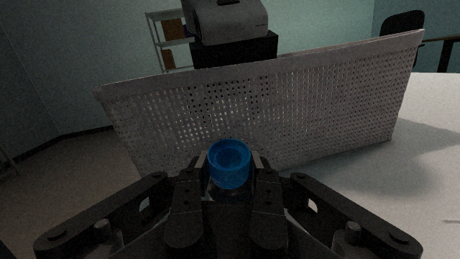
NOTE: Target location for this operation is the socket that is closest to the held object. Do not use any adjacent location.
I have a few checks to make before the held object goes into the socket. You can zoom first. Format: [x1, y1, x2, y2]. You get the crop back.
[170, 130, 280, 240]
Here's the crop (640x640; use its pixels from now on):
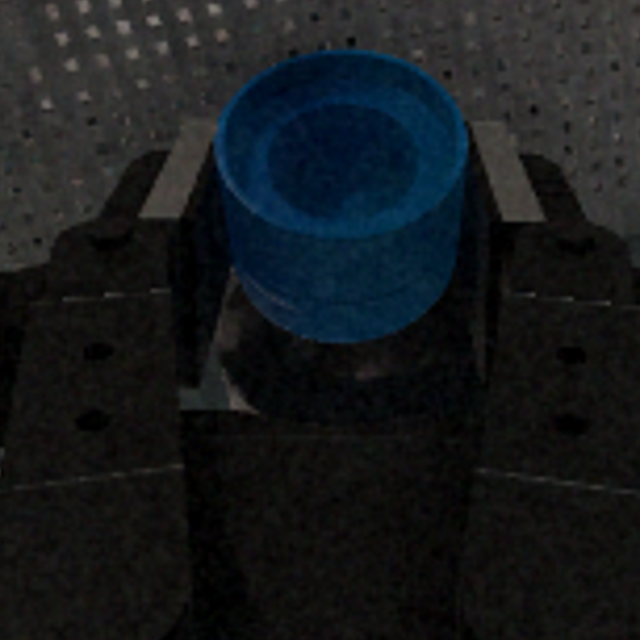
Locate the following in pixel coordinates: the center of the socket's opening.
[394, 299]
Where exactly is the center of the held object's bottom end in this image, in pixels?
[346, 248]
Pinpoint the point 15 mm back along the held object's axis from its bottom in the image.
[343, 181]
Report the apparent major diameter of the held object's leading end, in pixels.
221
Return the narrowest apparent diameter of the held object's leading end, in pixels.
184
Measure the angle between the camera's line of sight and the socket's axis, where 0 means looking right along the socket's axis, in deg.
53
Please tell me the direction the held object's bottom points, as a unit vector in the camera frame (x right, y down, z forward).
[0.02, 0.77, 0.63]
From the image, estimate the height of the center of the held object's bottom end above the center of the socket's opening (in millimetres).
13.3
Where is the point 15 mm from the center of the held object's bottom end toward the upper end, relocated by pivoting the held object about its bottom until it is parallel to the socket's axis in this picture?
[328, 160]
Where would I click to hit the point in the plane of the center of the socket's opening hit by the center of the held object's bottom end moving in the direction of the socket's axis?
[360, 321]
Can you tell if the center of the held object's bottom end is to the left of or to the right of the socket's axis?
left
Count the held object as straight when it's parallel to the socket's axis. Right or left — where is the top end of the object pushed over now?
It is pushed over to the right.
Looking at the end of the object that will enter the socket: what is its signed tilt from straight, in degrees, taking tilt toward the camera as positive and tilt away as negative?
-19°
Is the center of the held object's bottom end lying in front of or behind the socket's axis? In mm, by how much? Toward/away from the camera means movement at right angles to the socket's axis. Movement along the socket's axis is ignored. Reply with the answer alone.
3.6 mm in front
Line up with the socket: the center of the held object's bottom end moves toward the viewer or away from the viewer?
away
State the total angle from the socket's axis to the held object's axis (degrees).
20
